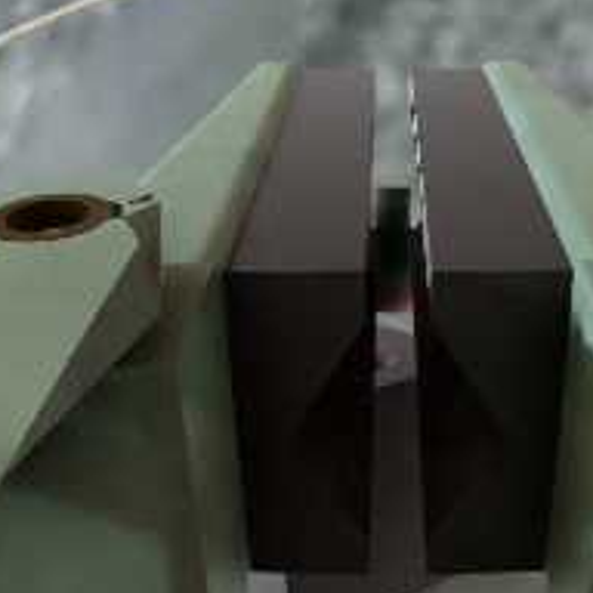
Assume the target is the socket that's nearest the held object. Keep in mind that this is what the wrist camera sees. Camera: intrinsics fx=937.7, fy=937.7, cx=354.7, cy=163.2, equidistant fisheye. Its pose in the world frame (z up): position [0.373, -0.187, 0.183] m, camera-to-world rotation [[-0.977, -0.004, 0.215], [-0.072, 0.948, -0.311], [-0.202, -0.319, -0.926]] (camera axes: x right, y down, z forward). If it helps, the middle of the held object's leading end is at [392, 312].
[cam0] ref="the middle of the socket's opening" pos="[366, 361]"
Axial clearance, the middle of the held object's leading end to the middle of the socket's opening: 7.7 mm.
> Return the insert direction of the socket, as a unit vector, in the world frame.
[0.00, 0.91, -0.41]

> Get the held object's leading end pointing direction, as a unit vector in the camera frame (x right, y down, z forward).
[0.00, 1.00, -0.02]

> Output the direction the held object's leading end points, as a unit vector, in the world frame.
[0.00, 0.95, -0.30]

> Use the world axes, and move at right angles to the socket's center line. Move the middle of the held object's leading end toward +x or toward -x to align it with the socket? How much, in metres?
0.0043 m +x

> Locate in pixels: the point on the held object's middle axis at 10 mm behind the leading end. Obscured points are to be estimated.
[393, 219]

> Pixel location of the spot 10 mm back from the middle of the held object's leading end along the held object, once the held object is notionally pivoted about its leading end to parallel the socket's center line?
[391, 220]

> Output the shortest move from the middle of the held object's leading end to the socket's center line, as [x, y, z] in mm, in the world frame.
[4.3, -2.5, -5.6]

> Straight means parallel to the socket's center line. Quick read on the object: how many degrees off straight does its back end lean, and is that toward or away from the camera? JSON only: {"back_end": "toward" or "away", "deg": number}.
{"back_end": "away", "deg": 7}

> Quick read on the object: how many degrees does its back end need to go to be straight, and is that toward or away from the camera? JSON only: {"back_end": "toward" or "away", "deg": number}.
{"back_end": "toward", "deg": 7}

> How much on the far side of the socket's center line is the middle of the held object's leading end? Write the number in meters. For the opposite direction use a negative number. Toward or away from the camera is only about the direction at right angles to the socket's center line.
-0.0068

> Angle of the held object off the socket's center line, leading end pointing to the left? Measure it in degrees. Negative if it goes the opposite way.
+1

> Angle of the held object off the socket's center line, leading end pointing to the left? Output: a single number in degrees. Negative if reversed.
+1

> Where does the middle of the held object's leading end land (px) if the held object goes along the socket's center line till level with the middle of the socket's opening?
[393, 379]
